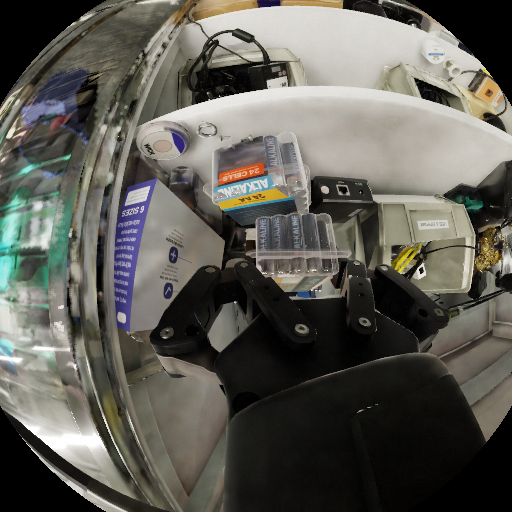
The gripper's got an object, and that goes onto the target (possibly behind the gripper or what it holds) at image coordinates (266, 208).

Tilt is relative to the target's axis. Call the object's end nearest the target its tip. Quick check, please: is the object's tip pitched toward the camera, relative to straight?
No

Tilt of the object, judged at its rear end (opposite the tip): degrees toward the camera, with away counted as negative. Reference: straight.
10°

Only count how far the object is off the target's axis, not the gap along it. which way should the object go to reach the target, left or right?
left

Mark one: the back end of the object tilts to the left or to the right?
left

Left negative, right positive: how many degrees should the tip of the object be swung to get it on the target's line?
-4°

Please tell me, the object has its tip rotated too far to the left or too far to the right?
Too far to the right.

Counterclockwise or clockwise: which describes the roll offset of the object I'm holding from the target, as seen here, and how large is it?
Clockwise, 15°.
